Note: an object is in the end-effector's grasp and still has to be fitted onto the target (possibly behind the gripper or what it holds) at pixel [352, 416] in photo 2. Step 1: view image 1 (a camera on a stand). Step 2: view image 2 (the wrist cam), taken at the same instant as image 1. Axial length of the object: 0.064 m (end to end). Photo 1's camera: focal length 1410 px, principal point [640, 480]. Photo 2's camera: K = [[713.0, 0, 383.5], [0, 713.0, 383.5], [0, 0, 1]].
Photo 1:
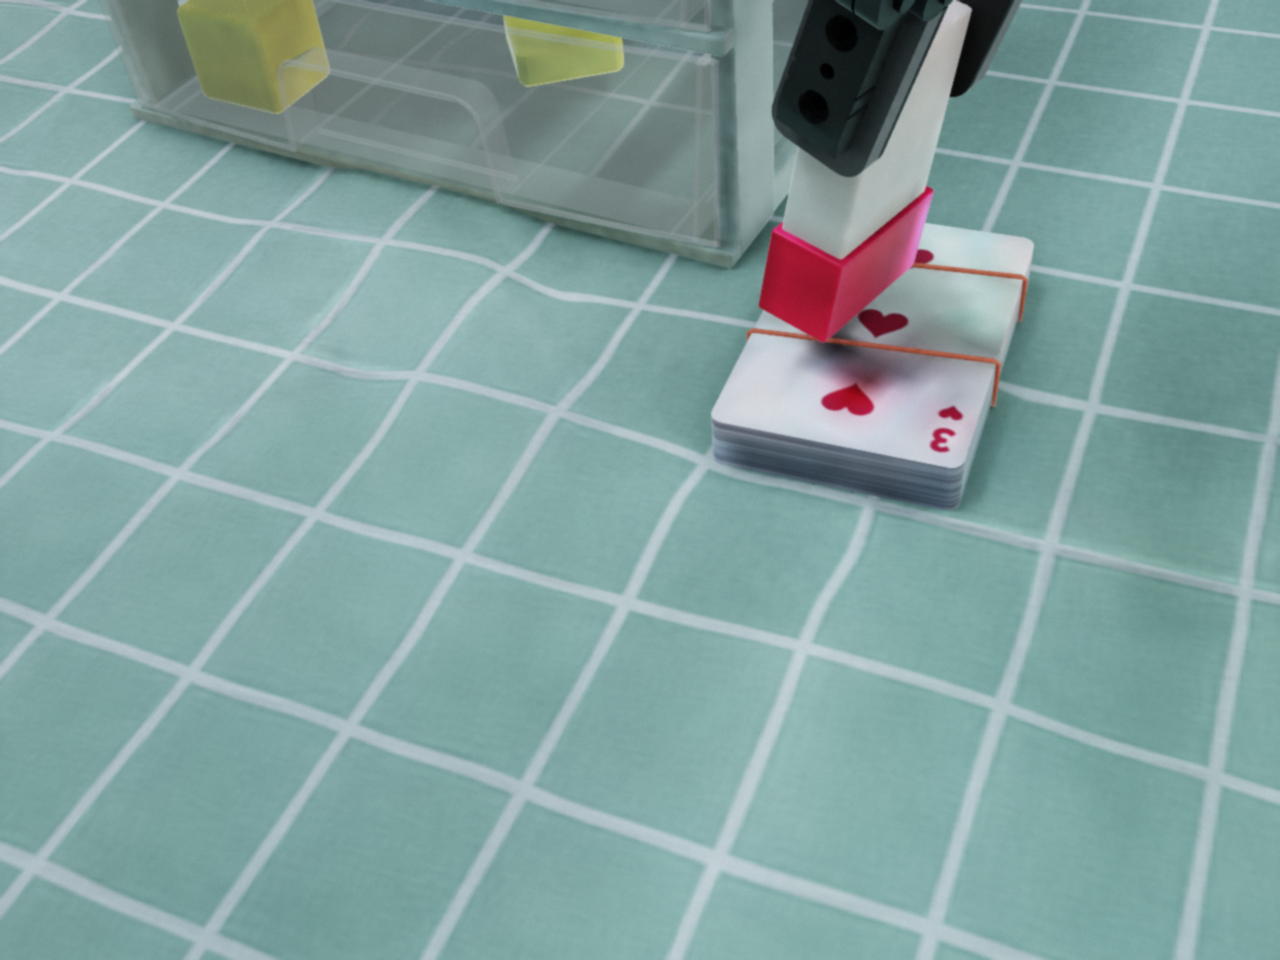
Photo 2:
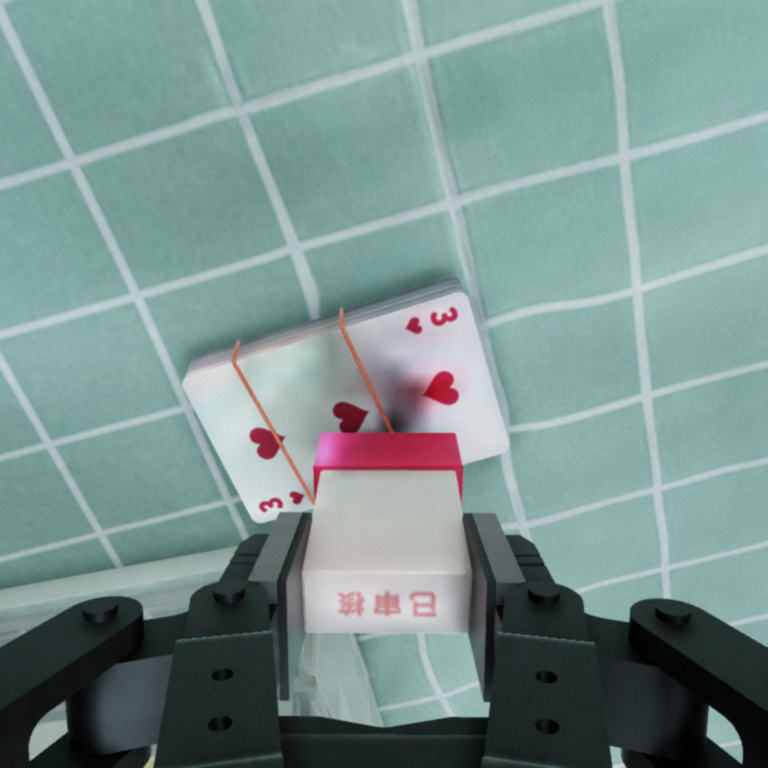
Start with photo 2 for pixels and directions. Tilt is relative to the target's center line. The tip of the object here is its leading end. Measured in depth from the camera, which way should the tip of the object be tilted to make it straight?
Toward the camera
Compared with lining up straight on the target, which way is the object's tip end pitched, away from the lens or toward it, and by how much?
Away from the lens, 8°
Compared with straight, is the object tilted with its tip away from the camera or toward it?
It's tilted with its tip away from the camera.
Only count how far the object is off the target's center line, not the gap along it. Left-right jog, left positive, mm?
9.5 mm
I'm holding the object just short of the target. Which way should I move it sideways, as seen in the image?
Left.
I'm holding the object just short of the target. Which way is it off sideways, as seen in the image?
Right.
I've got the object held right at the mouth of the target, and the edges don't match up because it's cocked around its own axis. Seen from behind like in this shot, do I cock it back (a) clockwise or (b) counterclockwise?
b
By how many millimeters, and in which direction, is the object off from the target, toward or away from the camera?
6.5 mm away from the camera
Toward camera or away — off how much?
6.5 mm away from the camera.
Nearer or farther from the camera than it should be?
farther
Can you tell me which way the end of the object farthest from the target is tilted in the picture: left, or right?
Left
